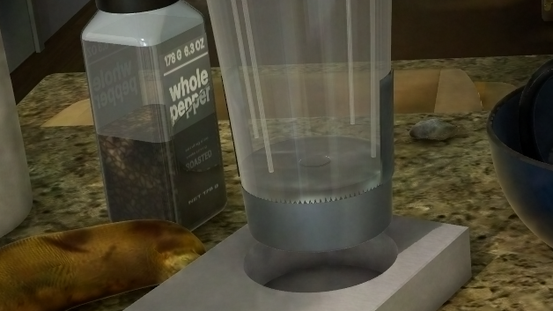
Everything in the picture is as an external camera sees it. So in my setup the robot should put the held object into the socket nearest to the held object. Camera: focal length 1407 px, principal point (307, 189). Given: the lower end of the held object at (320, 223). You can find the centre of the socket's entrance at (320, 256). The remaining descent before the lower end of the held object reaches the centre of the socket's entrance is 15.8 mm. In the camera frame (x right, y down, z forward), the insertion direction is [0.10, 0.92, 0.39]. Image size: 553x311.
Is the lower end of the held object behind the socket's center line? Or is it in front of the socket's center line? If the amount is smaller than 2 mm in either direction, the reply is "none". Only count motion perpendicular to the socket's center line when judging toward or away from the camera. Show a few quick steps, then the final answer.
Bottom at (320, 223), socket at (320, 256)
Gap along the axis ≈ 15.8 mm
Pushed straight in, it lands at (323, 252)
Its miss has a component of 3.9 px away from the viewer
Scale that way ≈ 0.88 px/mm
Offset = 3.9 / 0.88 = 4.4 mm
Answer: behind
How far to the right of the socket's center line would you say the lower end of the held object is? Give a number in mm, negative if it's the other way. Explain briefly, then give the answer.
Bottom at (320, 223), socket at (320, 256)
Gap along the axis ≈ 15.8 mm
Pushed straight in, it lands at (323, 252)
Its miss has a component of 3.7 px to the right
Scale that way ≈ 2.03 px/mm
Offset = 3.7 / 2.03 = 1.8 mm
Answer: +1.8
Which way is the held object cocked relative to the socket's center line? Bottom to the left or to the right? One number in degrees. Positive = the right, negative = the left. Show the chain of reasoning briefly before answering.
Bottom at (320, 223)
50 mm back along its center line: (311, 127)
If it were straight, that would be at (310, 127)
The difference has a component of 0.9 px to the right
At about 2.1 px/mm, that's 0.9 / 2.1 = 0.4 mm
Its top leans asin(0.4 / 50) = 0° that way
Answer: 0
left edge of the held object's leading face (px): (248, 229)
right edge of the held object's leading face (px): (392, 216)
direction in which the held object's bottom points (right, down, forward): [0.09, 0.92, 0.38]
